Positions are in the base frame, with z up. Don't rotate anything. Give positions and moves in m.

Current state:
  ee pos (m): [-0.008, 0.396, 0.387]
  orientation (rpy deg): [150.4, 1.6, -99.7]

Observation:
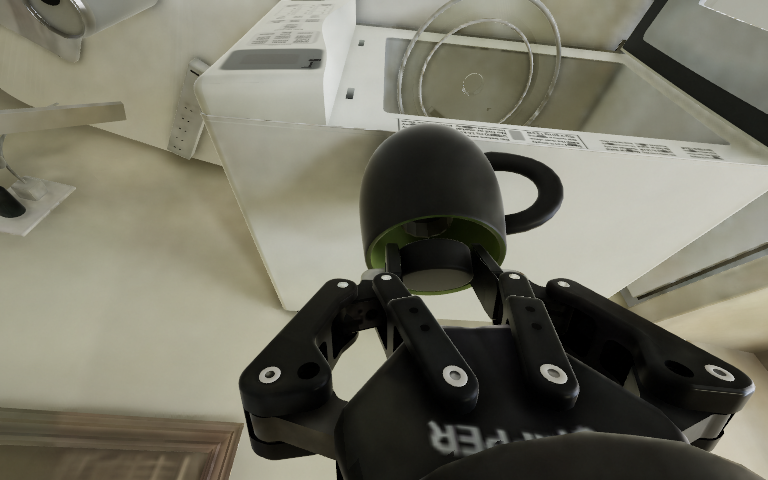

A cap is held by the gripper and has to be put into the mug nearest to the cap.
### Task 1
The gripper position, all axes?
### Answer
[-0.008, 0.396, 0.387]
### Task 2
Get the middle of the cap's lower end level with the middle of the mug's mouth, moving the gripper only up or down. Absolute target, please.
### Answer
[-0.008, 0.396, 0.381]
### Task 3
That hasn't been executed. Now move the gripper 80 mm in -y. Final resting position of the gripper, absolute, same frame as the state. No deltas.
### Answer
[-0.008, 0.316, 0.387]
